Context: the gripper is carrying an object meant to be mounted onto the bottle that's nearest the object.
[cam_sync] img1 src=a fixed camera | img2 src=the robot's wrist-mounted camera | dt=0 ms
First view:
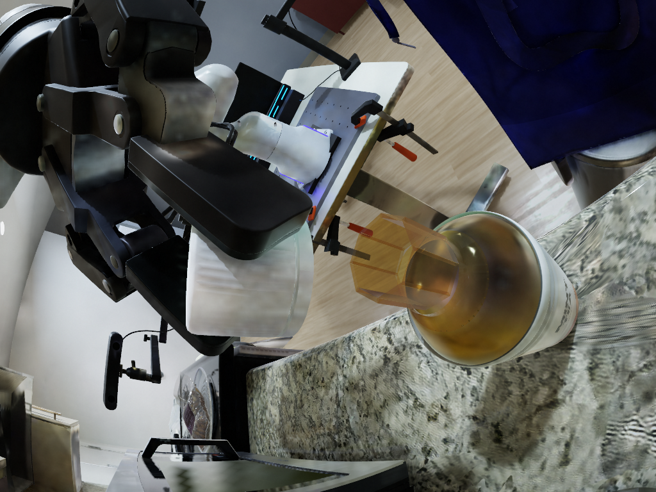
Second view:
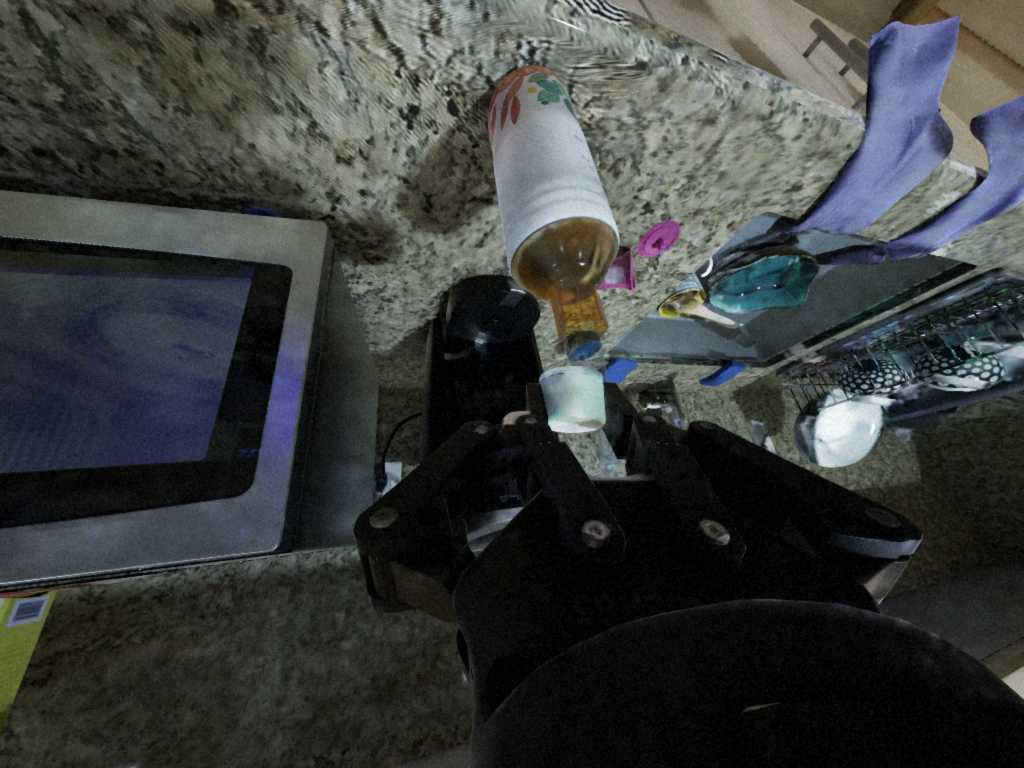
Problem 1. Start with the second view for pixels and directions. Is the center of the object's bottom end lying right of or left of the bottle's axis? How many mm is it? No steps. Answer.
Left, 12 mm
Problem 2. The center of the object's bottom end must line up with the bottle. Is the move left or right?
Right
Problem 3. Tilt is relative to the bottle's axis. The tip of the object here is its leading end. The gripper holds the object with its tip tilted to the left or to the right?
The tip is tilted to the right.
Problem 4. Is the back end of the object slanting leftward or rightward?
It slants leftward.
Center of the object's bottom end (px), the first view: (287, 274)
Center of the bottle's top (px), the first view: (379, 256)
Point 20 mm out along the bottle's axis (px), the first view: (322, 238)
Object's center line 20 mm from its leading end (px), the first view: (208, 268)
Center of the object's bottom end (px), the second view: (570, 378)
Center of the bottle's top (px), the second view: (583, 333)
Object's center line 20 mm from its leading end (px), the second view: (571, 416)
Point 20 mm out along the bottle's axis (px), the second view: (591, 366)
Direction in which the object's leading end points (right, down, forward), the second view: [0.05, -0.92, 0.38]
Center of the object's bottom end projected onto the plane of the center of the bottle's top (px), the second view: (561, 338)
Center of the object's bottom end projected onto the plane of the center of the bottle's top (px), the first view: (359, 289)
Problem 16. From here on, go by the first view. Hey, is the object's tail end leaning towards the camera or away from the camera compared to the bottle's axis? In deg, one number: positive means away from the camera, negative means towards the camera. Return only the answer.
5
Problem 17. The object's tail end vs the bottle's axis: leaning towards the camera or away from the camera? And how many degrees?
Away, 5 deg
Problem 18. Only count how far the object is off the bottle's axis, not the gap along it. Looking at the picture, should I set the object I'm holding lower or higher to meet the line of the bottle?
higher
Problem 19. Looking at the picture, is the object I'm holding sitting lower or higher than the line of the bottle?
lower
